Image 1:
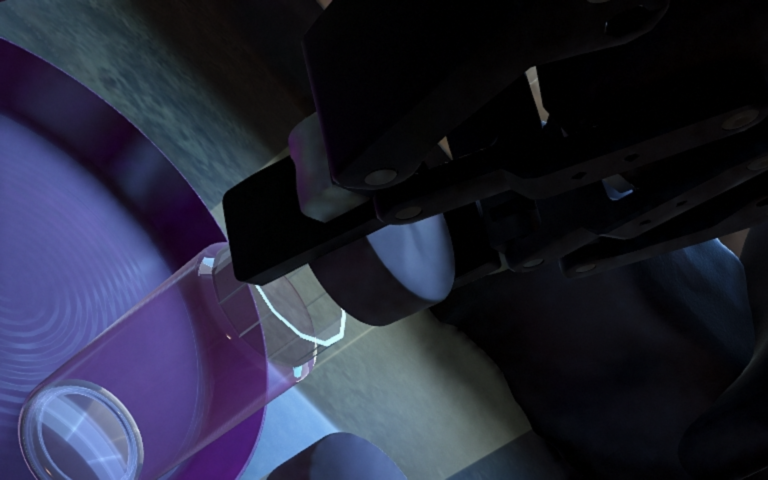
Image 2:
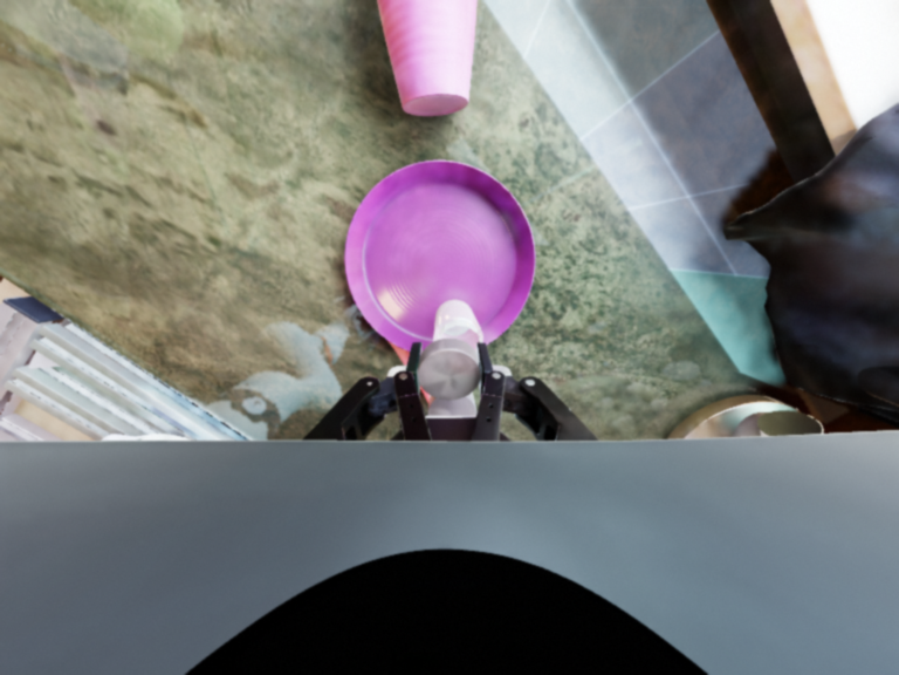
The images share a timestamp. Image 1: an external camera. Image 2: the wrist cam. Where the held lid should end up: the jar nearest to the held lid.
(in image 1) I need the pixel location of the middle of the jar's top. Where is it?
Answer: (296, 282)
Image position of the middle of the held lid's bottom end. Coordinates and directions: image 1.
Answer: (351, 240)
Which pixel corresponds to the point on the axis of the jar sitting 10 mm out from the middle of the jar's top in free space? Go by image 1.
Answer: (325, 261)
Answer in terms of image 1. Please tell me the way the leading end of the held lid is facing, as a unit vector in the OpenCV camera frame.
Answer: [-0.80, 0.40, 0.46]
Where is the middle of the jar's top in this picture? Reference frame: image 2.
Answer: (459, 346)
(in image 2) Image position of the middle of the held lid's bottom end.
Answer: (449, 363)
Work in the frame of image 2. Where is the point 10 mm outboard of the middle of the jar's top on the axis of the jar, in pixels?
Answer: (460, 350)
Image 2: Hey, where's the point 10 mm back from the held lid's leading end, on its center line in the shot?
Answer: (449, 372)
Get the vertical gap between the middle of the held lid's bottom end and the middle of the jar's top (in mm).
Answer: 23.3
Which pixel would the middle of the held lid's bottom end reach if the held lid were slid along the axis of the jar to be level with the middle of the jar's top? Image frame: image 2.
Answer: (448, 351)
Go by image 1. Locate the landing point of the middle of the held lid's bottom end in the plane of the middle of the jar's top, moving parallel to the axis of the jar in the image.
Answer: (280, 293)
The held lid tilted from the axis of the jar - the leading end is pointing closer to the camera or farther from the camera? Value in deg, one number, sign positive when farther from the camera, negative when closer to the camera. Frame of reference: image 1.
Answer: 6
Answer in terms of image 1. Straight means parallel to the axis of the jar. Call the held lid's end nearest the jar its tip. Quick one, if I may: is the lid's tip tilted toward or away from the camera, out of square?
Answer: Away
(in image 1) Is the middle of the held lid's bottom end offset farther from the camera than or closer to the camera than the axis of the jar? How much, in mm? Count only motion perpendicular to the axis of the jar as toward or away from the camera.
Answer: 10.0 mm closer
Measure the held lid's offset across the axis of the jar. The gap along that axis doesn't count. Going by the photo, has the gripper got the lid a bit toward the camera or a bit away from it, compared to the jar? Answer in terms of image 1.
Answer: A bit toward the camera, 10.0 mm.
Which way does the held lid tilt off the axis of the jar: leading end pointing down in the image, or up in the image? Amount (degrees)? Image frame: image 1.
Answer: 9 deg up
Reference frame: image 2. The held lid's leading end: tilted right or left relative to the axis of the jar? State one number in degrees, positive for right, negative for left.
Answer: 2
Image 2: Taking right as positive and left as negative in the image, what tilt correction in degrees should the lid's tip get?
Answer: -2°
